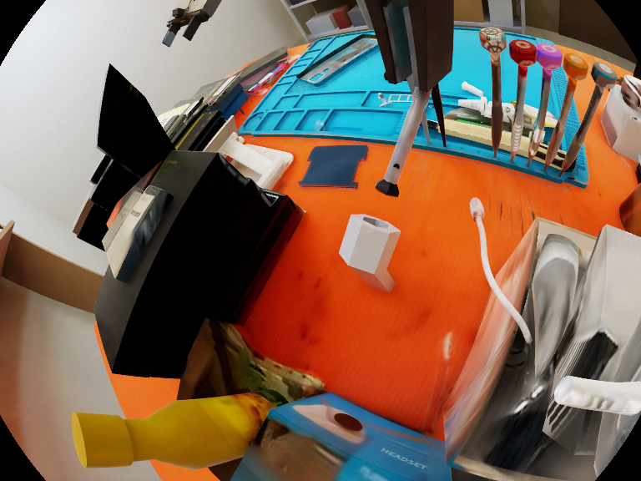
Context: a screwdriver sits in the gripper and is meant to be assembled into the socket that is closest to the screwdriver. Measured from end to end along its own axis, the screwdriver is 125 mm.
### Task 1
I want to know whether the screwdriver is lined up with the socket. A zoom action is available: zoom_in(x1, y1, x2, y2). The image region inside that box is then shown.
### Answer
zoom_in(290, 110, 440, 260)
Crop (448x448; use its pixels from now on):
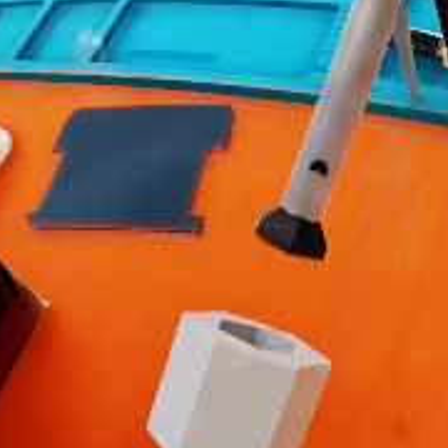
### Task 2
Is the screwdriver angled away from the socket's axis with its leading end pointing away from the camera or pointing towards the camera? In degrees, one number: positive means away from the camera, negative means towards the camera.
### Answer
8
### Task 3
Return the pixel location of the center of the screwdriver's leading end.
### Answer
x=287, y=246
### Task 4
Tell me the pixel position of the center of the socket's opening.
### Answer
x=258, y=337
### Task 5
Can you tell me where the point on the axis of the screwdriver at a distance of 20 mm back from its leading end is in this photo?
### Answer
x=325, y=147
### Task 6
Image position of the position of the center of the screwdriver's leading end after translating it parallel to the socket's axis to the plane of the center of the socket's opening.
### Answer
x=257, y=336
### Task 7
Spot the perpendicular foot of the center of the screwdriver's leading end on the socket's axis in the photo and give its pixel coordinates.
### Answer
x=288, y=247
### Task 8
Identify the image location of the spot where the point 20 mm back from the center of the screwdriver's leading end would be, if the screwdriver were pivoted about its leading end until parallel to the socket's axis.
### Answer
x=319, y=144
